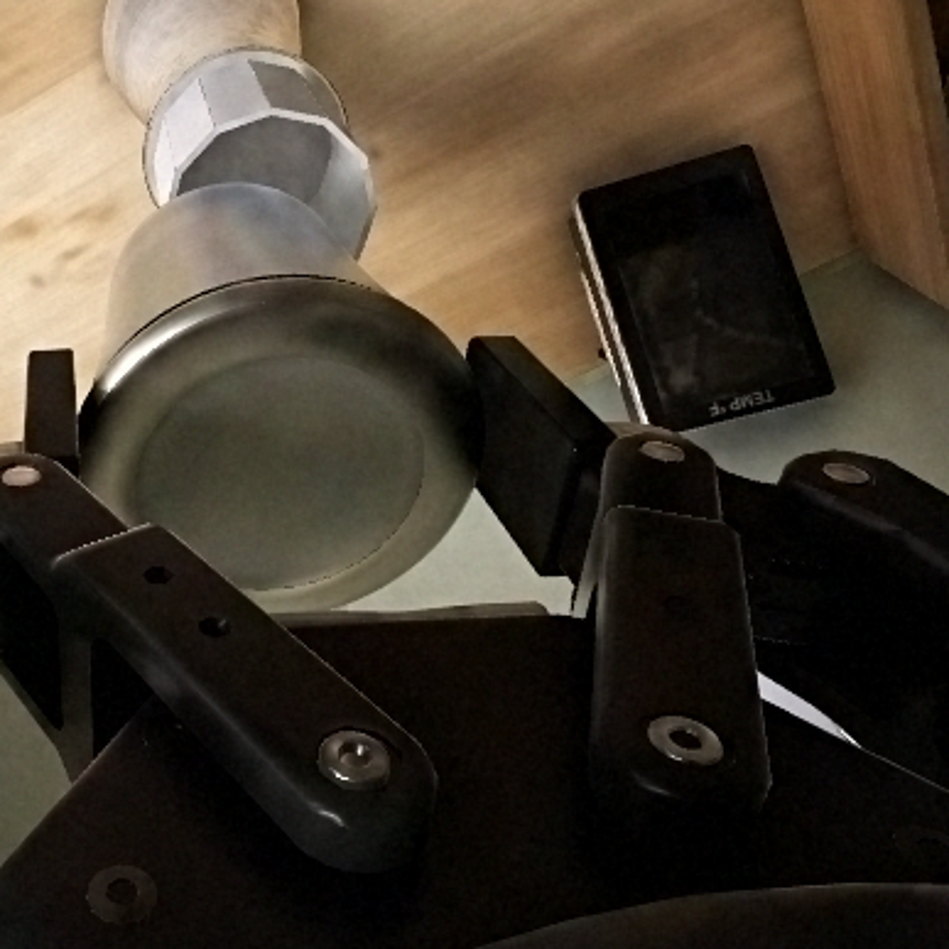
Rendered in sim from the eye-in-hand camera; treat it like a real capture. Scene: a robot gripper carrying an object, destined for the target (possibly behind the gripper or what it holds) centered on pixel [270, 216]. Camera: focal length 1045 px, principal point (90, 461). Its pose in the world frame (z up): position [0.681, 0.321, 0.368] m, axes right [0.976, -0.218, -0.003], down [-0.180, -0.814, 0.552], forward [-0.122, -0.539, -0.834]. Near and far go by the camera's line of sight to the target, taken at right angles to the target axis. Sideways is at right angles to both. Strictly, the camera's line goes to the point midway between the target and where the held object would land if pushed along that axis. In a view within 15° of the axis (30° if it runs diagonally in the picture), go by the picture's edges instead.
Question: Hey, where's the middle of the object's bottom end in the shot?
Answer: (225, 295)
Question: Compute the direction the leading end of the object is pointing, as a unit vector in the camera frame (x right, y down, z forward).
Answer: [-0.03, -0.59, 0.81]
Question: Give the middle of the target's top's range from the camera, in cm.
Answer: 21.7 cm
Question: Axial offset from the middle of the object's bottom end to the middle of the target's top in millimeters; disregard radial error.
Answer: 5 mm
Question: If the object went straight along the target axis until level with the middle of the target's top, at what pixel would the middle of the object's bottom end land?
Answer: (223, 285)
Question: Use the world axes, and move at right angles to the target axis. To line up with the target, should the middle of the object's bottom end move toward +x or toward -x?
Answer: +x
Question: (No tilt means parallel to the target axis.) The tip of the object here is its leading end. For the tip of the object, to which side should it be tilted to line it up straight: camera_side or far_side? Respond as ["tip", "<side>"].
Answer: ["tip", "far_side"]
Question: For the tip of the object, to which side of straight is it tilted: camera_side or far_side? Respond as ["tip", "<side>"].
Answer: ["tip", "camera_side"]
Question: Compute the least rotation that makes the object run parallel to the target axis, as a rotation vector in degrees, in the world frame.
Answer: [-3, -1, 0]
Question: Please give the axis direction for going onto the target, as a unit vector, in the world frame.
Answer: [0.00, 0.00, -1.00]
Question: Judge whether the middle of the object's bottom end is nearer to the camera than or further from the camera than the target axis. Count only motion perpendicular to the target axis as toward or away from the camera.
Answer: Further
